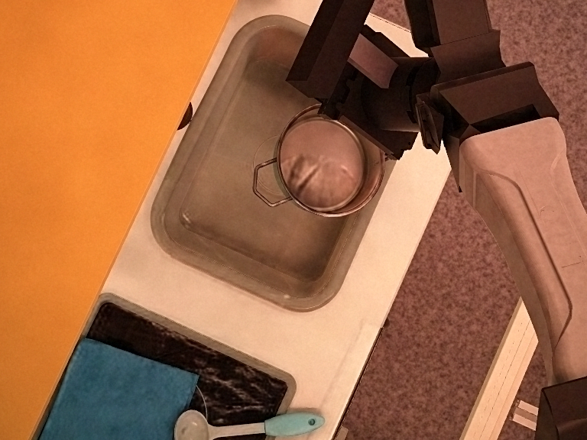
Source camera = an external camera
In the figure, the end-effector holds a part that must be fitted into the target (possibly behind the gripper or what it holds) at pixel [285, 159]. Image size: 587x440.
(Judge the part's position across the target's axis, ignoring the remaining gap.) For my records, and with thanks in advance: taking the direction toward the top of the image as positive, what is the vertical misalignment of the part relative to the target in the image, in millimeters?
-8.6 mm
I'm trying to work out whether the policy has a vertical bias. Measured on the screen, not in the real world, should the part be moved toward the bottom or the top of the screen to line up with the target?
Top
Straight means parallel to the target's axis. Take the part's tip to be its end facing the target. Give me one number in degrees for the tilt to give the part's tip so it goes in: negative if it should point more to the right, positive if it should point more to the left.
-17°
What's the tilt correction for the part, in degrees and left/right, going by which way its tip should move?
17° right
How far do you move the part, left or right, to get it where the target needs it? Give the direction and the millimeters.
30.8 mm left
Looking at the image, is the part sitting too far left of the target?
No
